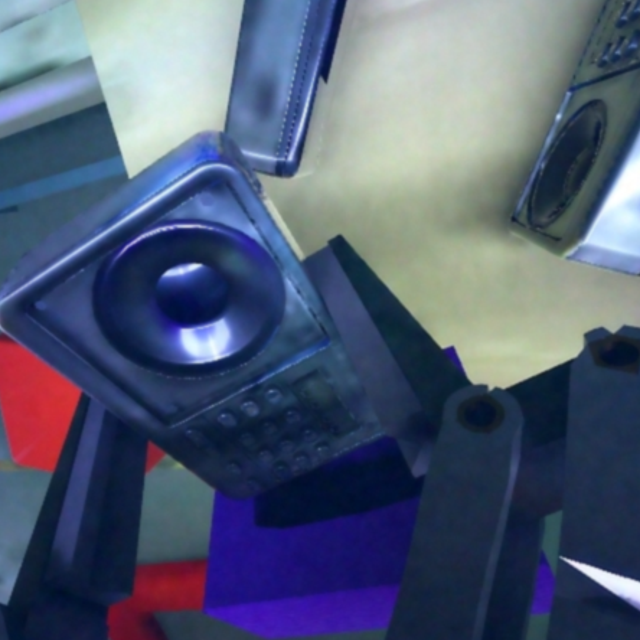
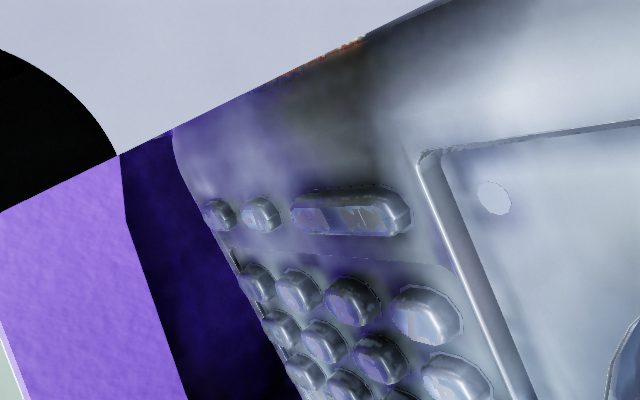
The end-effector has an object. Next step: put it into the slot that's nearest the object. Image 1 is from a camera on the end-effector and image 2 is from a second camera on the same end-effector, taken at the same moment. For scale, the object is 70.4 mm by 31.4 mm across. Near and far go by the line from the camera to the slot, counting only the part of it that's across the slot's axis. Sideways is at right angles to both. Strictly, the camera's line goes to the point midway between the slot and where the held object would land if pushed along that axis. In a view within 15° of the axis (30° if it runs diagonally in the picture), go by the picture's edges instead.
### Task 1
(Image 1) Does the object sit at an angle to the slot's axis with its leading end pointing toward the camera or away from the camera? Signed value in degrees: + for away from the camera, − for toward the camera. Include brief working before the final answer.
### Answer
If it were straight, the object would be seen about 39° from end-on
It's seen about 39° from end-on
Its tail end leans 39 - 39 = 0°
Answer: 0
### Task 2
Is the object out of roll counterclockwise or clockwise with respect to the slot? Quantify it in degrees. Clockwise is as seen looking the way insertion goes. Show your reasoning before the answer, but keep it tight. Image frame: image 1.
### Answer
Across its leading end, its midline runs from (236, 473) to (381, 404)
Matched to the slot, that would run from (236, 459) to (386, 418)
So it's rolled about 11° counterclockwise
Answer: Counterclockwise, 11°
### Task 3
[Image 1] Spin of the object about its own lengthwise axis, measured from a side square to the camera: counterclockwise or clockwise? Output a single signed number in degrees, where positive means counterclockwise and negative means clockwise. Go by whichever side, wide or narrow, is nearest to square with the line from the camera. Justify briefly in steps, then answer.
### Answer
Across its leading end, its midline runs from (236, 473) to (381, 404)
Square to the camera, that would run from (244, 499) to (364, 383)
So it's rolled about 22° clockwise
Answer: -22
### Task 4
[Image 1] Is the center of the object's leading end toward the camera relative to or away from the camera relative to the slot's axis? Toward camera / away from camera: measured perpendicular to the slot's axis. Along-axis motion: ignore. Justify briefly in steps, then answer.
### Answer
Image 1: leading end at (306, 440), slot at (334, 472)
Image 2: leading end at (314, 273), slot at (249, 302)
Let g be the gap along the axis, d the offset away from image 1's camera, and s the offset to the right in image 1
s ≈ 0.8 mm
In image 1 it looks 15.3 mm out along the axis: 0.56 g + 0.83 d = 15.3
In image 2 it looks -7.7 mm across the axis (down is positive): -0.95 d + 0.32 s = -7.7
Solving: g = 14.9 mm, d = 8.4 mm
Answer: Away
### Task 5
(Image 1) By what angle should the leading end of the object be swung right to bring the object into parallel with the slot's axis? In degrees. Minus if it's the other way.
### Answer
1
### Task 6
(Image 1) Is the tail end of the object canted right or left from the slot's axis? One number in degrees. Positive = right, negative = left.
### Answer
1
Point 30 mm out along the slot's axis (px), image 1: (298, 435)
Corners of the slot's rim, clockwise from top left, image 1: (255, 455), (416, 409), (442, 496), (252, 535)
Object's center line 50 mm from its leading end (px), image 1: (236, 363)
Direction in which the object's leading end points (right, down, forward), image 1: [0.51, 0.65, 0.56]
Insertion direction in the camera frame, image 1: [0.52, 0.64, 0.57]
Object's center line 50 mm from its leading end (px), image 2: (576, 309)
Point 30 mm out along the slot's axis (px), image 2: (336, 324)
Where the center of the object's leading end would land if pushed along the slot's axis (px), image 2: (274, 268)
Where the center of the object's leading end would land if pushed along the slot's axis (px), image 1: (322, 457)
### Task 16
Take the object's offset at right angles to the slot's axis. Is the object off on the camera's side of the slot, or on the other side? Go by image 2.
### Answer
the other side
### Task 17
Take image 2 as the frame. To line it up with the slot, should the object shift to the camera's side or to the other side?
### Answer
the camera's side
